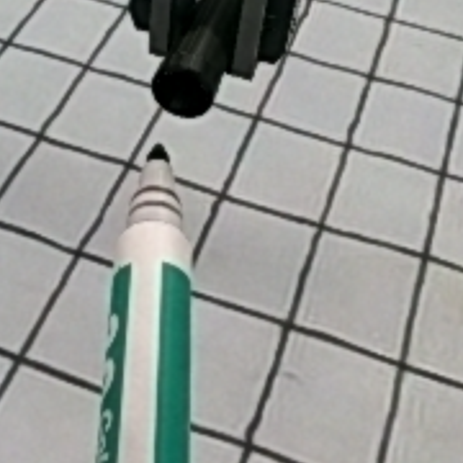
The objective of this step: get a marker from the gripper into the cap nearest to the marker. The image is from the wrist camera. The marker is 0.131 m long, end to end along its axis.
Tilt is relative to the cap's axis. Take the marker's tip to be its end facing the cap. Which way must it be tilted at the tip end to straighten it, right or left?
right
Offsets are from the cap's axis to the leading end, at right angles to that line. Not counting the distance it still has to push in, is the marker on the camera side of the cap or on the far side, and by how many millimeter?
On the far side, 2.1 mm.
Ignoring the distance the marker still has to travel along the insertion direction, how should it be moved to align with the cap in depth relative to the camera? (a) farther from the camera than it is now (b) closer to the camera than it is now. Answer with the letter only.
b
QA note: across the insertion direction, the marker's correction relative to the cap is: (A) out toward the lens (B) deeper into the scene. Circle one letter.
A
